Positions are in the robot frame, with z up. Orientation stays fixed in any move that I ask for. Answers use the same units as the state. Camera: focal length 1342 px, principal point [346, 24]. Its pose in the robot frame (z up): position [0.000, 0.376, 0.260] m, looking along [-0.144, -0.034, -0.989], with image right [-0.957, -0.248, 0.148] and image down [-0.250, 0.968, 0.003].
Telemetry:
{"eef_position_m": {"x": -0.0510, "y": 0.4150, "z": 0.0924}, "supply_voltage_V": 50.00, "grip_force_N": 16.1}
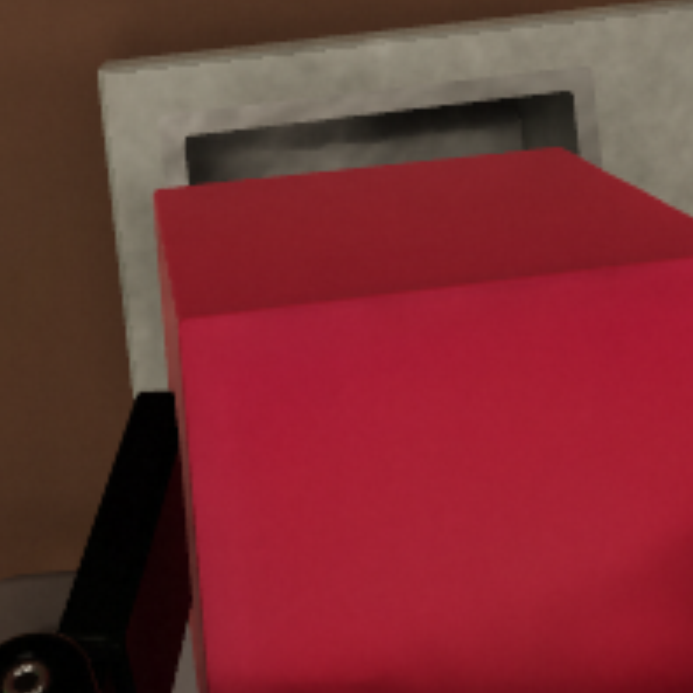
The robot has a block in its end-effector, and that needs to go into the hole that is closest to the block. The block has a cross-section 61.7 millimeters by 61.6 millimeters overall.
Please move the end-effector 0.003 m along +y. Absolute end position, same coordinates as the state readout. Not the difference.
{"x": -0.0510, "y": 0.4180, "z": 0.0924}
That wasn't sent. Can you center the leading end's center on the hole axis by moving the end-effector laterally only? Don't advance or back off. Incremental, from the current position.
{"x": -0.0060, "y": -0.0067, "z": 0.0000}
